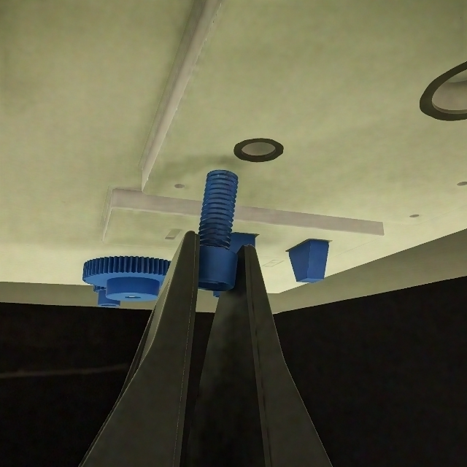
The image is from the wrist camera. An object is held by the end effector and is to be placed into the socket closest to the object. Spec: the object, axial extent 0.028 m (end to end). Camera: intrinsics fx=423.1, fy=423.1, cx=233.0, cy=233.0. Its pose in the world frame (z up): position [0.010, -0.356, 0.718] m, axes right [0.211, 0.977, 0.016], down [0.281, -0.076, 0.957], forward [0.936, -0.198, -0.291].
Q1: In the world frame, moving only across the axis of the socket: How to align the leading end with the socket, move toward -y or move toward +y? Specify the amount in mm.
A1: +y, 9.5 mm
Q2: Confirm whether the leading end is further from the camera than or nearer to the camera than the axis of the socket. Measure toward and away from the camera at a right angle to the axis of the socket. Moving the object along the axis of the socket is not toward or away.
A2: Further
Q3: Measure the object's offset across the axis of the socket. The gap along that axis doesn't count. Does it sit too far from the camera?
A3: Yes.
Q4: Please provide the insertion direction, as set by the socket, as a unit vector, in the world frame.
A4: [0.00, 0.00, -1.00]
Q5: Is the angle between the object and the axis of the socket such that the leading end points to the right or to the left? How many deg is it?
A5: Right, 7°
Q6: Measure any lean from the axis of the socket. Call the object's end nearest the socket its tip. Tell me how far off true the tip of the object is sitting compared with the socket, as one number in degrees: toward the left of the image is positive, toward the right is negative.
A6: -7°
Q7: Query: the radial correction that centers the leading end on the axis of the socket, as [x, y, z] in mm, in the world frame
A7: [-0.3, 9.5, 0.0]
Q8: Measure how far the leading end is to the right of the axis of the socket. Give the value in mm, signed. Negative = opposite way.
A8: -9.3
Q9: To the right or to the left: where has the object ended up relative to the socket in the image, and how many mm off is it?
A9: To the left, 9.3 mm
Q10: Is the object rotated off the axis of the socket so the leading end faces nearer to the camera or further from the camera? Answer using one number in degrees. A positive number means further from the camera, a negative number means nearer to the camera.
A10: 2
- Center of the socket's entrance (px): (258, 150)
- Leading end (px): (222, 177)
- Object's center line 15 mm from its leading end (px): (215, 232)
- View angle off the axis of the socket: 62°
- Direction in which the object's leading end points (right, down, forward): [0.11, -0.94, 0.31]
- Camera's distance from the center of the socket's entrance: 11.0 cm
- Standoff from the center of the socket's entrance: 6.1 mm
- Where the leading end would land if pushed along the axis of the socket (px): (222, 155)
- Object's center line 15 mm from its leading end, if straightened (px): (223, 232)
